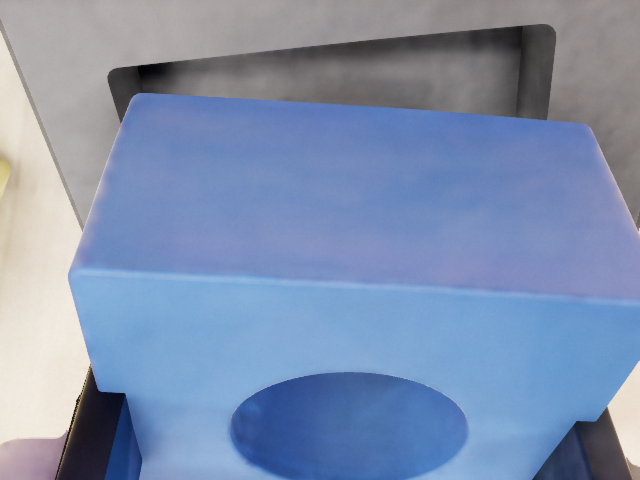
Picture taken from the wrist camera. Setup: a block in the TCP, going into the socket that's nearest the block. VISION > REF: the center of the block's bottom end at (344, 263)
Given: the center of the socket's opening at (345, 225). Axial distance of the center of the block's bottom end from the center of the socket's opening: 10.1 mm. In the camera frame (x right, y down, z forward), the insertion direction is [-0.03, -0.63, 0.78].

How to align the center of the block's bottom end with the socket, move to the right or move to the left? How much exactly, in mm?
1 mm right
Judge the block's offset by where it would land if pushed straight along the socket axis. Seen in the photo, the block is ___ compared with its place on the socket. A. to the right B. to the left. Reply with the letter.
B
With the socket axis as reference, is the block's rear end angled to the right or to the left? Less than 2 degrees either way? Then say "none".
Left
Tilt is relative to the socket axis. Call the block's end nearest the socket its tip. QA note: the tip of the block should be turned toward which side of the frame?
Left
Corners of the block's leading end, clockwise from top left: (127, 88), (600, 119), (485, 377), (170, 361)
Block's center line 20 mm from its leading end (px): (345, 346)
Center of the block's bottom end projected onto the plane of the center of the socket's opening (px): (341, 231)
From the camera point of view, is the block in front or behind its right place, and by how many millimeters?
Behind, 2 mm
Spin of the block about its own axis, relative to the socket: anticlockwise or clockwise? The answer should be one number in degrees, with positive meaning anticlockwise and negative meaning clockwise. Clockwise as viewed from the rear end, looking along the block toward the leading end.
-9
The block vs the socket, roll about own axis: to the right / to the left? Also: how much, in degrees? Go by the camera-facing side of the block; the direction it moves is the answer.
9 degrees right
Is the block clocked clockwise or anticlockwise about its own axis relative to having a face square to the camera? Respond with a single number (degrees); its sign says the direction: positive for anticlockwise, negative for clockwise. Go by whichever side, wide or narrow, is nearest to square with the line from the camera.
-6
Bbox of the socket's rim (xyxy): [101, 19, 561, 366]
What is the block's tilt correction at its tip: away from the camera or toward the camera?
The tip needs 6° away from the camera.
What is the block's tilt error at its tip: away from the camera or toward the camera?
The tip is off by 6° toward the camera.
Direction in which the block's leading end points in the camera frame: [0.01, -0.72, 0.70]
